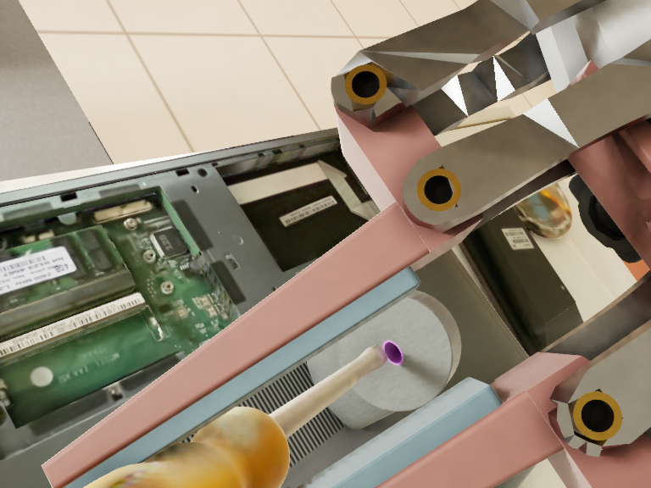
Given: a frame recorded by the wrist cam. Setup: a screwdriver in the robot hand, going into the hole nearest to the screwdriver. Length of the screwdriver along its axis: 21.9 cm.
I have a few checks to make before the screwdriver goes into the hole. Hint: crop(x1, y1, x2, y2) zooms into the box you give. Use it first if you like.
crop(330, 310, 430, 410)
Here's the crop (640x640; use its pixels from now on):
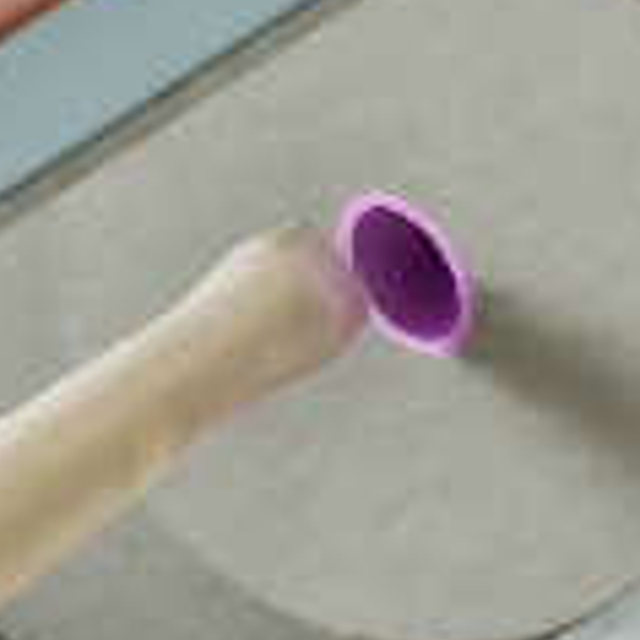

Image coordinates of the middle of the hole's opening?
(404, 273)

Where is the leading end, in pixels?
(338, 267)

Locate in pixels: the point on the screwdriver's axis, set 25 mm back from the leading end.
(250, 336)

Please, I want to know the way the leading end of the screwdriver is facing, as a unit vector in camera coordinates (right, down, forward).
[0.29, 0.02, 0.96]

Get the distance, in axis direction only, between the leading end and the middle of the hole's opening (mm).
3.9

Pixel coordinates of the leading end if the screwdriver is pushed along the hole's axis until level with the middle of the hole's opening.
(354, 256)

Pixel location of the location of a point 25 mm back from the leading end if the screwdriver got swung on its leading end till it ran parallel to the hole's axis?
(220, 347)

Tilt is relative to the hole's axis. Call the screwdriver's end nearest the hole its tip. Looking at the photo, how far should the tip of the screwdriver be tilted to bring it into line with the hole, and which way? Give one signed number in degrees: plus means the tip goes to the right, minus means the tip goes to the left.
4°

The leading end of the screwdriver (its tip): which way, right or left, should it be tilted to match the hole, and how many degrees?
Right, 4°

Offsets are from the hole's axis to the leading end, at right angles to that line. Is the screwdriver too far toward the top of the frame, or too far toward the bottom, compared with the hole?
Too far toward the top

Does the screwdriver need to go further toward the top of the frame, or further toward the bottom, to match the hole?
Further toward the bottom

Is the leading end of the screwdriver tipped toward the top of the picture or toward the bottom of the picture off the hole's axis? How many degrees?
2 deg down

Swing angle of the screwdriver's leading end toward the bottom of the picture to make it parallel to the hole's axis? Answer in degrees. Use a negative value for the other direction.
-2
